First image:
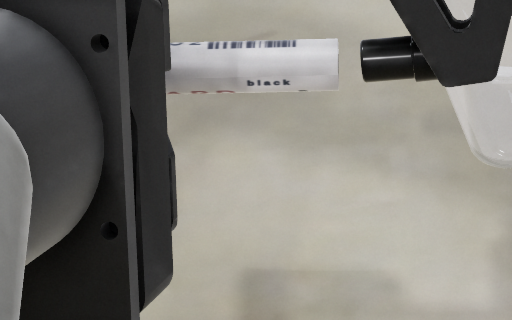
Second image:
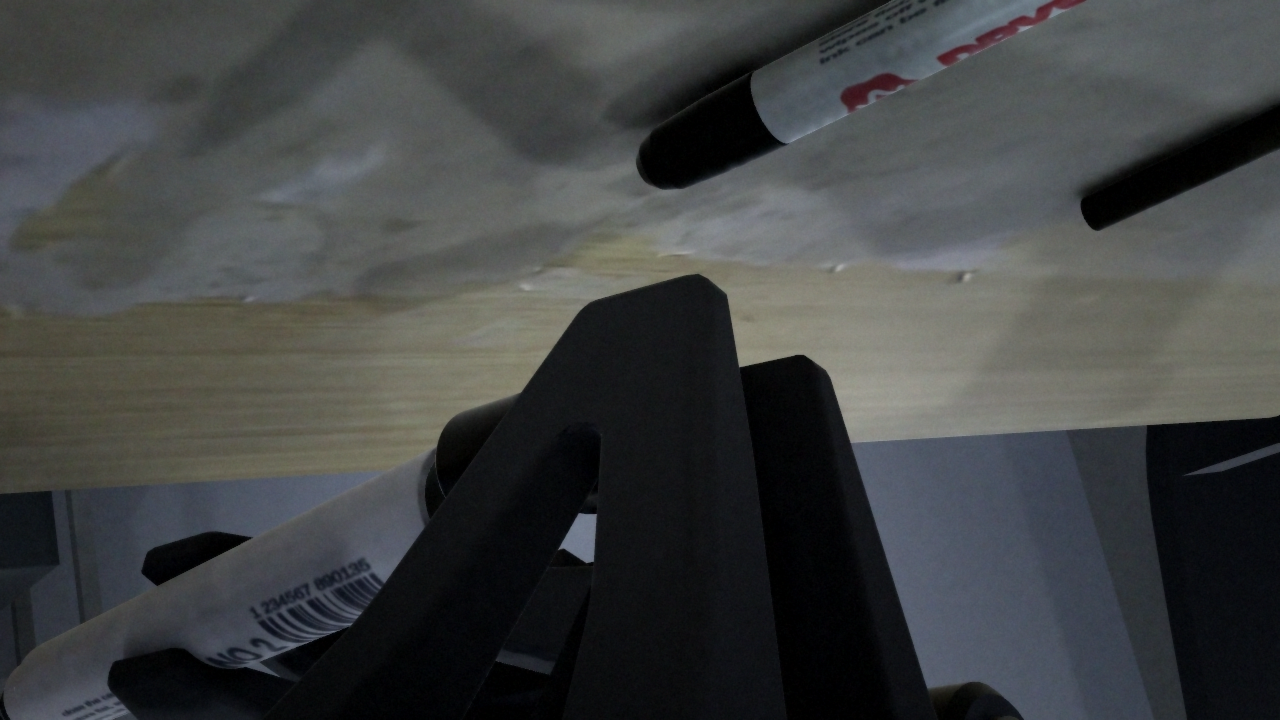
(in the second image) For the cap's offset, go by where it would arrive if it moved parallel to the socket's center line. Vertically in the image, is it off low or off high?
High

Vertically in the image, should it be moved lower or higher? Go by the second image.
Lower

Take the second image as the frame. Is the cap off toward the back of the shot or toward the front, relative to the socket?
Toward the front

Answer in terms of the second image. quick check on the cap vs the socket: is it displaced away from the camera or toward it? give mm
toward the camera, 3.3 mm

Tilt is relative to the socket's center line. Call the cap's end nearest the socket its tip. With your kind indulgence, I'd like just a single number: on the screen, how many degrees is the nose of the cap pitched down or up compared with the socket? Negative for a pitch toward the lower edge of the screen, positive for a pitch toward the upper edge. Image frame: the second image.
+6°

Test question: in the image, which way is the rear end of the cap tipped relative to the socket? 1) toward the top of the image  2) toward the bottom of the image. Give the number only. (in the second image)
2

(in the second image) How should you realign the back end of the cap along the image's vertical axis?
Tilt it up
